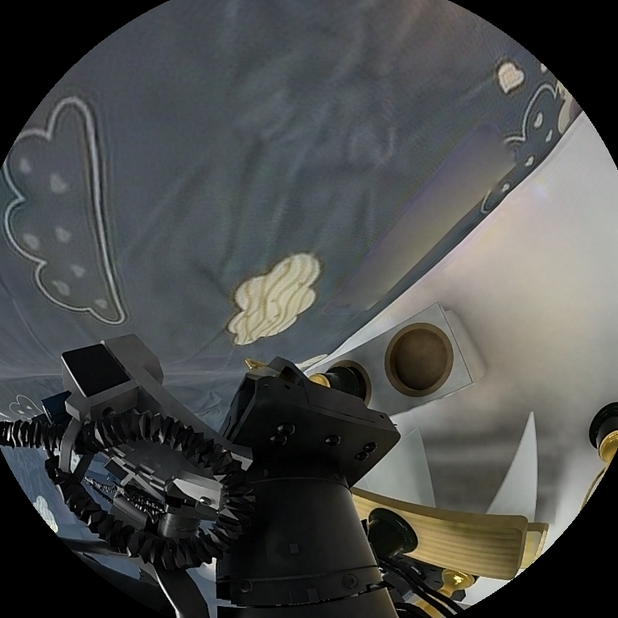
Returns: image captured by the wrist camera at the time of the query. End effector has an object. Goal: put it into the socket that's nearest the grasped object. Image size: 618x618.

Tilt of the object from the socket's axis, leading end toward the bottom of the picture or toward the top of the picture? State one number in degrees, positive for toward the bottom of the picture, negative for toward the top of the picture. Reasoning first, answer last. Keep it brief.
Leading end at [338, 390]
10 mm back along its center line: [332, 390]
If it were straight, that would be at [331, 389]
The difference has a component of 0.3 px toward the bottom of the picture
At about 1.04 px/mm, that's 0.3 / 1.04 = 0.3 mm
Its rear end leans asin(0.3 / 10) = 2° that way, so its leading end points toward the top of the picture
So: -2

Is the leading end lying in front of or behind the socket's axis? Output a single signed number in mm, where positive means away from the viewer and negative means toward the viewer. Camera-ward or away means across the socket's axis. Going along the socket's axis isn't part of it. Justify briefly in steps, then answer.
Leading end at [338, 390], socket at [343, 391]
Gap along the axis ≈ 3.4 mm
Pushed straight in, it lands at [340, 390]
Its miss has a component of 3.4 px away from the viewer
Scale that way ≈ 0.81 px/mm
Offset = 3.4 / 0.81 = 4.2 mm
So: 4.2

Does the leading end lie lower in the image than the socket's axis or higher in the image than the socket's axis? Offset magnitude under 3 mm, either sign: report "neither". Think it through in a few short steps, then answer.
Leading end at [338, 390], socket at [343, 391]
Gap along the axis ≈ 3.4 mm
Pushed straight in, it lands at [340, 390]
Its miss has a component of 0.7 px toward the top of the picture
Scale that way ≈ 1.0 px/mm
Offset = 0.7 / 1.0 = 0.7 mm
So: neither
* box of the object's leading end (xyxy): [319, 366, 359, 414]
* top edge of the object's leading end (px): [339, 366]
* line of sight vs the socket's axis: 36 degrees
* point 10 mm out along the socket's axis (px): [337, 390]
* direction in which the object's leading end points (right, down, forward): [0.68, 0.27, 0.68]
